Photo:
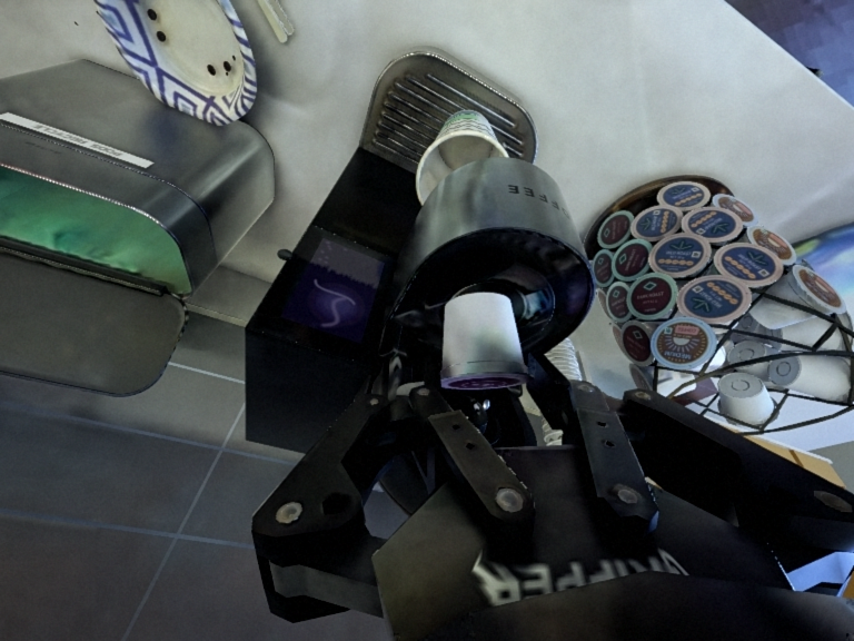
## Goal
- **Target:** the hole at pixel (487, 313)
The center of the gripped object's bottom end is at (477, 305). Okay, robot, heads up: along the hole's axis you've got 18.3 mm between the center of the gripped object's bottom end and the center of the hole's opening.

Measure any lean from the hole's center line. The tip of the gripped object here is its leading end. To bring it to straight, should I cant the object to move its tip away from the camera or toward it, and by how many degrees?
Tip away from the camera, 22°
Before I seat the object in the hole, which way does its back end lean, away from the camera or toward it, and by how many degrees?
Away from the camera, by 22 degrees.
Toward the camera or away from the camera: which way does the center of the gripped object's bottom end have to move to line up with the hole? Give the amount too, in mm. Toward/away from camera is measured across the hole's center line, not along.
27.0 mm away
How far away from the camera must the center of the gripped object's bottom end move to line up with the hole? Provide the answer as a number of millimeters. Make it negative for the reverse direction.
27.0
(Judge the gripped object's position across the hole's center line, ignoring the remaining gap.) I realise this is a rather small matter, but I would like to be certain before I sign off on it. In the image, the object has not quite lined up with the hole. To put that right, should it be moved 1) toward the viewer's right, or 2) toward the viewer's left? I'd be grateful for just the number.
1
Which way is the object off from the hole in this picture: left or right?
left
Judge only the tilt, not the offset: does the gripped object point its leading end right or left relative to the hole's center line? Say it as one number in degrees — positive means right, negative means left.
-3
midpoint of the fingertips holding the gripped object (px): (481, 369)
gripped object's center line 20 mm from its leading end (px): (480, 338)
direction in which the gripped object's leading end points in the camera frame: [-0.03, -0.94, 0.34]
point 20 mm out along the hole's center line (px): (488, 336)
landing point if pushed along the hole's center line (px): (476, 283)
